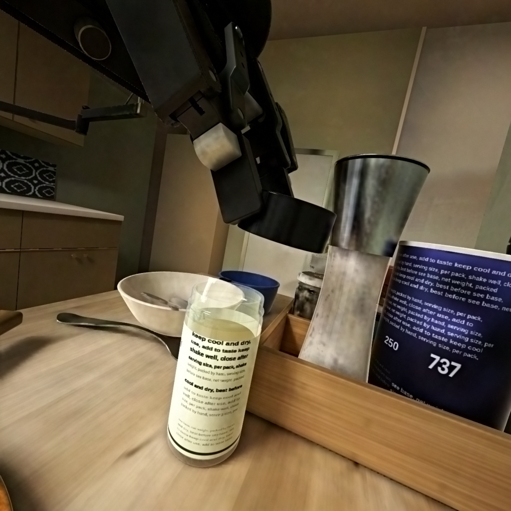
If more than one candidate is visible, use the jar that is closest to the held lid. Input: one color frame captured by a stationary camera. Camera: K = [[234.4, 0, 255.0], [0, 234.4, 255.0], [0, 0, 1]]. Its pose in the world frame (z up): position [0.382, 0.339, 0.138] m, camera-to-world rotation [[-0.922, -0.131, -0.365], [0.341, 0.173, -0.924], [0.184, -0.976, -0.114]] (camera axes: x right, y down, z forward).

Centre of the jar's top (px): [229, 291]
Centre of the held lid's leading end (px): [279, 238]
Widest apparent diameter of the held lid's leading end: 90 px
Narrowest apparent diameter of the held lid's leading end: 8 px
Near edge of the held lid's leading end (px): [283, 244]
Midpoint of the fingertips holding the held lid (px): [269, 226]
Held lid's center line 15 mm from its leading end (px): [288, 212]
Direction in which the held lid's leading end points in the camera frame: [-0.30, 0.94, 0.18]
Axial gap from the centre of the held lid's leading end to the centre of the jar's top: 37 mm
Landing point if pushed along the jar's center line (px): [267, 302]
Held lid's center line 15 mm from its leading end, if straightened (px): [285, 211]
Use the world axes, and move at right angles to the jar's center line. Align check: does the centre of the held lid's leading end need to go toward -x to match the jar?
No
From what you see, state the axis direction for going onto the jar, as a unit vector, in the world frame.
[0.00, 0.00, -1.00]
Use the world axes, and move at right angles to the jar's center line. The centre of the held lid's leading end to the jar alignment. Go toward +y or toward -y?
-y
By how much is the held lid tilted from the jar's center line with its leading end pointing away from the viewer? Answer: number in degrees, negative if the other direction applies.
3.8
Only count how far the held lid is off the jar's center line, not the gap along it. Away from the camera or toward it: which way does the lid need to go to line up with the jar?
away
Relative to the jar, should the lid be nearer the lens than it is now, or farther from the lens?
Farther
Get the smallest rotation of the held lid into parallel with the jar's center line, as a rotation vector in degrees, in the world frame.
[6, 5, 0]
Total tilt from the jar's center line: 7.7°
